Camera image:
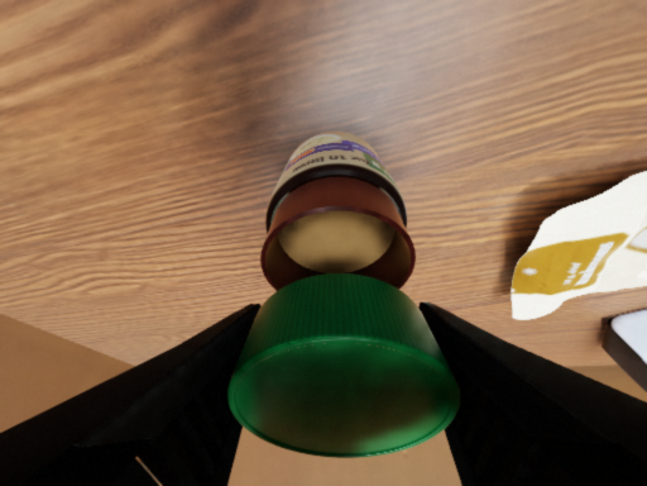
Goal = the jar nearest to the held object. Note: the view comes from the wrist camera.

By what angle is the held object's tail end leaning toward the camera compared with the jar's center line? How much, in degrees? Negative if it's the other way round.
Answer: 15

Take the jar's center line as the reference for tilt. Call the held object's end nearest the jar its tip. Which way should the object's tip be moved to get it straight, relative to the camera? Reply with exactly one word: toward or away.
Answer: toward

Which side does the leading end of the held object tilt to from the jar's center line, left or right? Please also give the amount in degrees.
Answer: Left, 1°

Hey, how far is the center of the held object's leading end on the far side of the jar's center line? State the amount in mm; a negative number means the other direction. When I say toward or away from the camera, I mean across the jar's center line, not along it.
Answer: 22.3
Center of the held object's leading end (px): (338, 342)
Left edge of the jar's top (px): (262, 273)
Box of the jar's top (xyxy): [260, 206, 415, 309]
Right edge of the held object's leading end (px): (424, 341)
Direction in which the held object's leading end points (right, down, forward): [0.03, -0.45, 0.89]
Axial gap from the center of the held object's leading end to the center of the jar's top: 18.1 mm
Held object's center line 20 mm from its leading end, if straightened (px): (340, 407)
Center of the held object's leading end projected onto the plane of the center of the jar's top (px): (336, 302)
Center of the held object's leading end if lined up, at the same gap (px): (338, 314)
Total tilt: 15°
